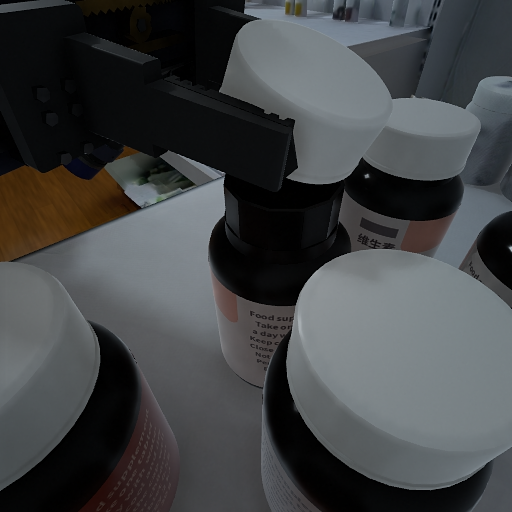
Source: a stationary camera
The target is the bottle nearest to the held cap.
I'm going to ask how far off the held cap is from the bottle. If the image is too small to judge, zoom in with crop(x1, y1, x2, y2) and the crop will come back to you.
crop(180, 10, 430, 260)
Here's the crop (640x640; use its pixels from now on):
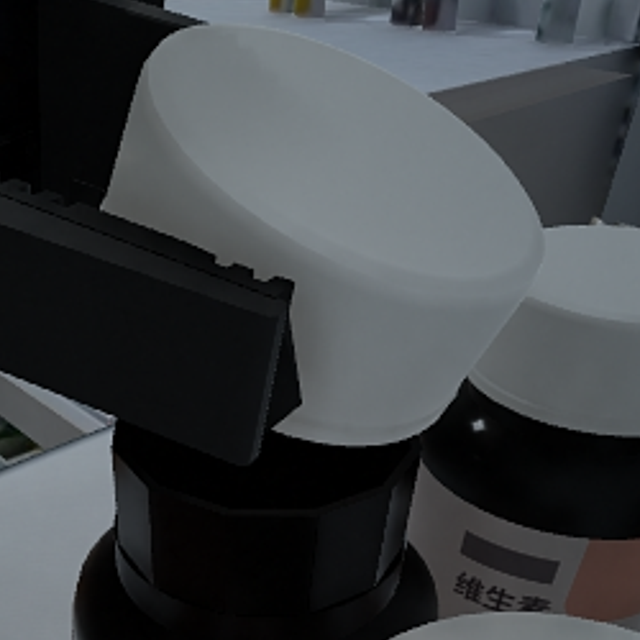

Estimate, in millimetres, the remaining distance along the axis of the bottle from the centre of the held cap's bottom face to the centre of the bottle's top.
17 mm

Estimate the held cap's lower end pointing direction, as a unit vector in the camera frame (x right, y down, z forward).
[-0.32, 0.52, 0.79]

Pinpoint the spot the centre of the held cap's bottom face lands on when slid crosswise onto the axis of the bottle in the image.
(270, 302)

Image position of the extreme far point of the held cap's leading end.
(300, 201)

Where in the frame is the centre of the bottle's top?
(263, 426)

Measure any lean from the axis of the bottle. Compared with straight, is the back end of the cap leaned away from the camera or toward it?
Toward the camera

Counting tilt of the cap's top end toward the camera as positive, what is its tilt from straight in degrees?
11.5°

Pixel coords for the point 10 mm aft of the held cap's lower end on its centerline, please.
(319, 225)

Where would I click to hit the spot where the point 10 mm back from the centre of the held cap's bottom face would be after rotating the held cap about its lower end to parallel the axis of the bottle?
(289, 211)

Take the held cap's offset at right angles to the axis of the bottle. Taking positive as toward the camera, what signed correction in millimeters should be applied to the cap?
+1 mm

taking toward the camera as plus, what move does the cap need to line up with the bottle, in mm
+1 mm

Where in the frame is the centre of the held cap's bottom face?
(283, 298)

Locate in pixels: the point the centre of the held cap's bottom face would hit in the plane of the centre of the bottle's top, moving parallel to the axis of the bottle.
(275, 422)
